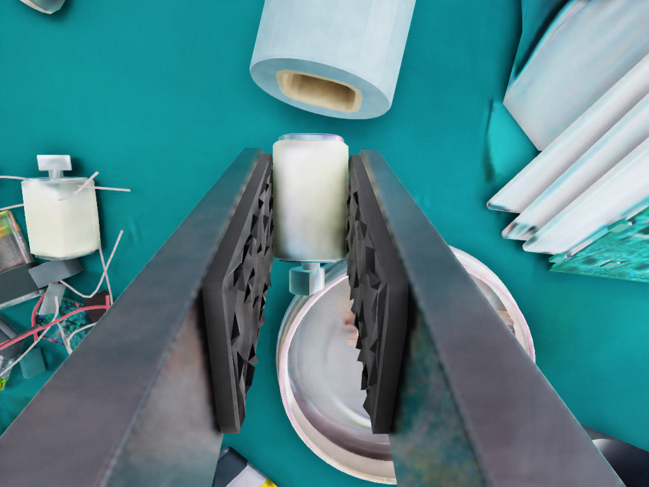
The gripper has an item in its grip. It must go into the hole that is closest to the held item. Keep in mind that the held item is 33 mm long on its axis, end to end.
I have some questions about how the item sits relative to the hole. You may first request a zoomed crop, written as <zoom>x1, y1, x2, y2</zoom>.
<zoom>100, 0, 480, 380</zoom>
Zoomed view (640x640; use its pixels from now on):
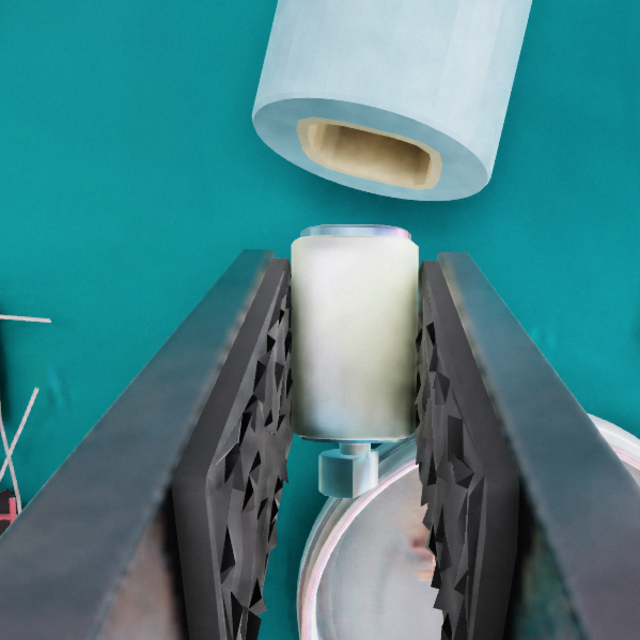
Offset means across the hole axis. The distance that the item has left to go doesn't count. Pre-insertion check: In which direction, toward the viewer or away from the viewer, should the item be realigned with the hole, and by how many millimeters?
Away from the viewer, 7.6 mm
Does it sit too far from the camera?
No.
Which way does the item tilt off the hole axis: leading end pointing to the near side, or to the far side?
Near side
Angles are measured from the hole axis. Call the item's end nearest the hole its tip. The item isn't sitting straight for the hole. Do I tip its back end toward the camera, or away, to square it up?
Toward
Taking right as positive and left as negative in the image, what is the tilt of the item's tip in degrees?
-13°
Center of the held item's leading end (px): (355, 232)
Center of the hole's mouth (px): (370, 156)
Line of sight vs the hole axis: 71°
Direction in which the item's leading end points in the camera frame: [0.01, -0.99, -0.10]
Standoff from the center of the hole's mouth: 12.1 mm
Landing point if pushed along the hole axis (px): (378, 137)
